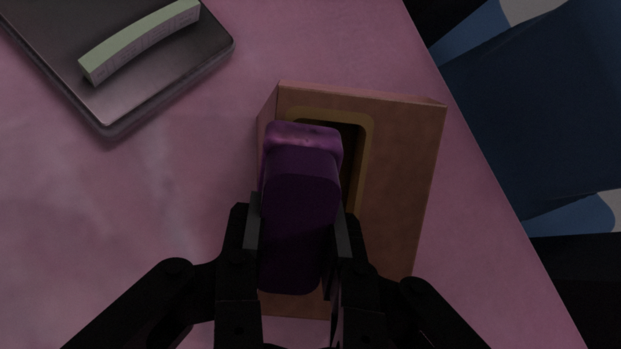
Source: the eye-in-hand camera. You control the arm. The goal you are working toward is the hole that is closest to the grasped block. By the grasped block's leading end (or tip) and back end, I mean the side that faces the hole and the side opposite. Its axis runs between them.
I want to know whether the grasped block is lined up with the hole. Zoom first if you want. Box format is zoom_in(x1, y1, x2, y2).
zoom_in(140, 0, 460, 320)
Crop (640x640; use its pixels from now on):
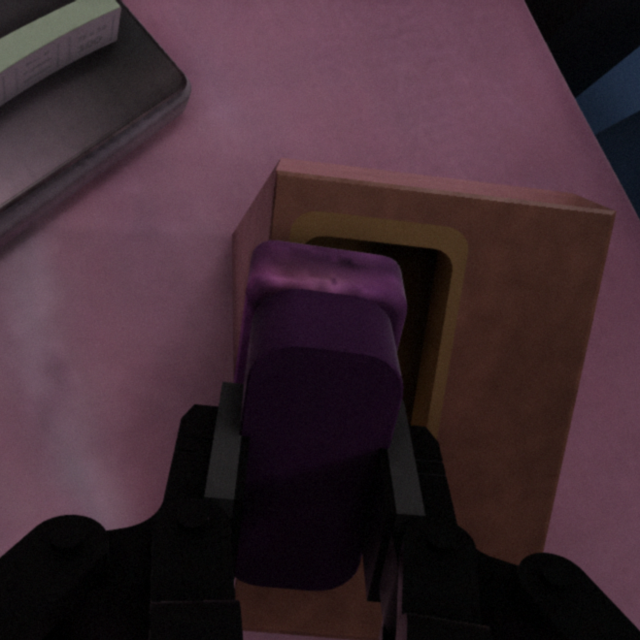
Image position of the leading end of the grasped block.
(307, 367)
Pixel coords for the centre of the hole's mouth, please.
(361, 376)
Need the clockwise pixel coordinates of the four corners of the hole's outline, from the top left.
(302, 233), (455, 251), (414, 505), (274, 492)
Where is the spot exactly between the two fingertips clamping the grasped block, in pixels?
(307, 445)
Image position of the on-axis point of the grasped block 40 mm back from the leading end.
(310, 480)
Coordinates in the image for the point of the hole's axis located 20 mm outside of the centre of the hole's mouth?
(366, 405)
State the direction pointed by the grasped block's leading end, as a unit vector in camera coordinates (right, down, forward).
[-0.05, -0.52, 0.85]
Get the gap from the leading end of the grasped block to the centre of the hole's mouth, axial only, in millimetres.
9 mm
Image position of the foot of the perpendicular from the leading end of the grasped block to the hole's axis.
(363, 389)
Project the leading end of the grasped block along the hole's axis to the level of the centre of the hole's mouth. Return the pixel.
(307, 355)
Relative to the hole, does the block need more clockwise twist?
No.
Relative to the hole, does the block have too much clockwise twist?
Yes.
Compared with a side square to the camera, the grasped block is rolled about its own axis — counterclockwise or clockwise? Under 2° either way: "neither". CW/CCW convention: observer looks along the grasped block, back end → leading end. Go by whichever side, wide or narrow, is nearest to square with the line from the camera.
Clockwise
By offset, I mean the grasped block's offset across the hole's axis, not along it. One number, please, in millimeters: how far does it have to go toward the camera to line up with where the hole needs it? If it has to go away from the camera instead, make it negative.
-6 mm
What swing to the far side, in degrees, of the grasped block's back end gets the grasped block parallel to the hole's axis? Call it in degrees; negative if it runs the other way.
-14
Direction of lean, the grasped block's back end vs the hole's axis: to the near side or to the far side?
Far side
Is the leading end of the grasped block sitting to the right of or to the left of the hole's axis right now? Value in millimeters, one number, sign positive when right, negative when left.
-13
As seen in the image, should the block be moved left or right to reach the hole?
Right
